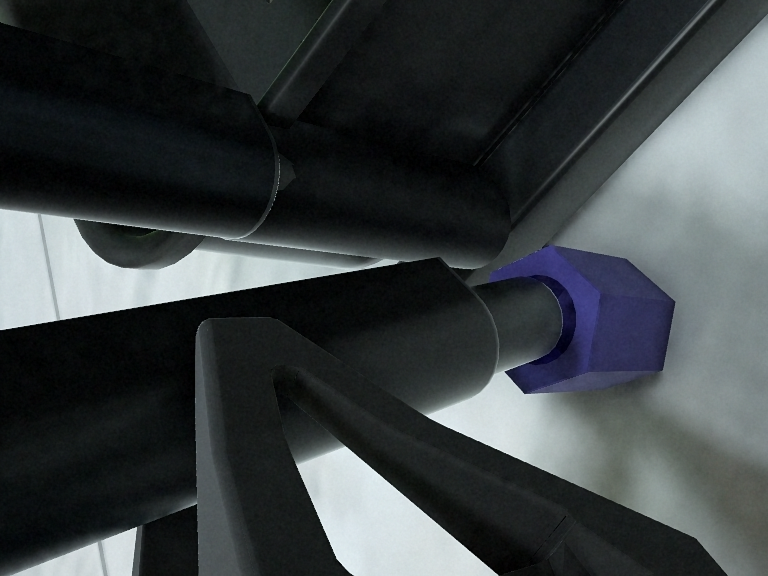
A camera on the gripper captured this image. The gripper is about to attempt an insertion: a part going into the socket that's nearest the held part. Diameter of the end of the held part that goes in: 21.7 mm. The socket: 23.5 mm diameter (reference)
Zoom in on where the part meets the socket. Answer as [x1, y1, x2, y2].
[350, 140, 680, 470]
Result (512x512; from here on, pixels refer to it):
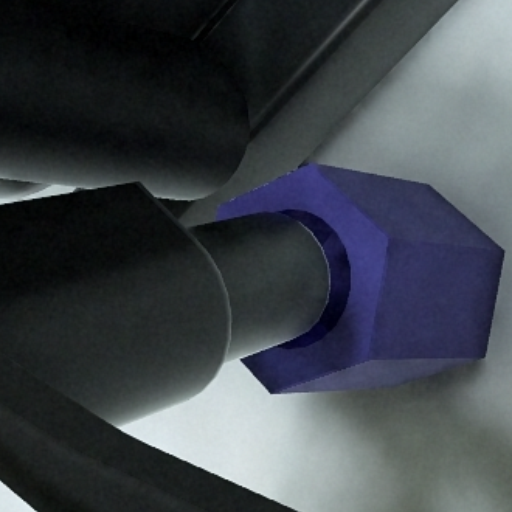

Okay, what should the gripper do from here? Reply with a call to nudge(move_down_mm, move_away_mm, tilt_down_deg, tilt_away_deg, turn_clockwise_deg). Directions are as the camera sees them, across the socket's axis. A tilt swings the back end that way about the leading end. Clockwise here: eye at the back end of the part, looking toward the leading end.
nudge(0.5, 0.5, -11, 1, 0)

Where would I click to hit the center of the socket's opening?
(288,278)

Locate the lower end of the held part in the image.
(275,275)

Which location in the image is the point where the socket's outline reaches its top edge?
(293,208)

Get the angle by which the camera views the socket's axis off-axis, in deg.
32 degrees

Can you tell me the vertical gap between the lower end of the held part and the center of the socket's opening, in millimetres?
5 mm

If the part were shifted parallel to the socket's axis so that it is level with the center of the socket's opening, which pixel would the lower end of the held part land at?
(291,276)

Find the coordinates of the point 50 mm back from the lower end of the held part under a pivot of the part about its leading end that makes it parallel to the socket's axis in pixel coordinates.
(74,262)
